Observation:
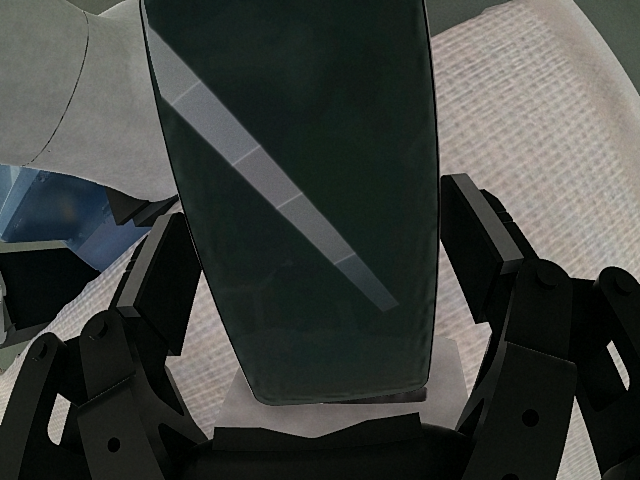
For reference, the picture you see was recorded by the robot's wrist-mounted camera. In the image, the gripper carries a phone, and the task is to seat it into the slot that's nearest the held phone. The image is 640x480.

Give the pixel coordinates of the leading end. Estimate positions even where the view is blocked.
[341, 396]
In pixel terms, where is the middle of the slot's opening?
[341, 396]
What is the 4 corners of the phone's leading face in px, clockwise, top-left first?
[266, 395], [417, 379], [420, 392], [265, 407]
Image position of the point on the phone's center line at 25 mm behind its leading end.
[335, 359]
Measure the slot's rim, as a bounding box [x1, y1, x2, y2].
[259, 385, 428, 401]
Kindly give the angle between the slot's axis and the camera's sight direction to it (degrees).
37 degrees
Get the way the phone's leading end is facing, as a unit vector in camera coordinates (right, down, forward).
[0.14, 0.89, 0.44]
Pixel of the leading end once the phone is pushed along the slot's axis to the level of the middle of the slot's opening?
[342, 400]
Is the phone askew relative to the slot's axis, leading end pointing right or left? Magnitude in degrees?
left, 1 degree
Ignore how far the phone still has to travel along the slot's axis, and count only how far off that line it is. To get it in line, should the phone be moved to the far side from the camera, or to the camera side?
To the far side from the camera, 2.9 mm.
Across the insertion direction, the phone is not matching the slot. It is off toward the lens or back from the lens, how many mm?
Toward the lens, 2.9 mm.
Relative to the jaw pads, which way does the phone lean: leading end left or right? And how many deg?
0 degrees
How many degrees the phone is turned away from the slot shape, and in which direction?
9° counterclockwise
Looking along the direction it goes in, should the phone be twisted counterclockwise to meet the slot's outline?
No.
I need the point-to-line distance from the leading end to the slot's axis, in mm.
2.9 mm
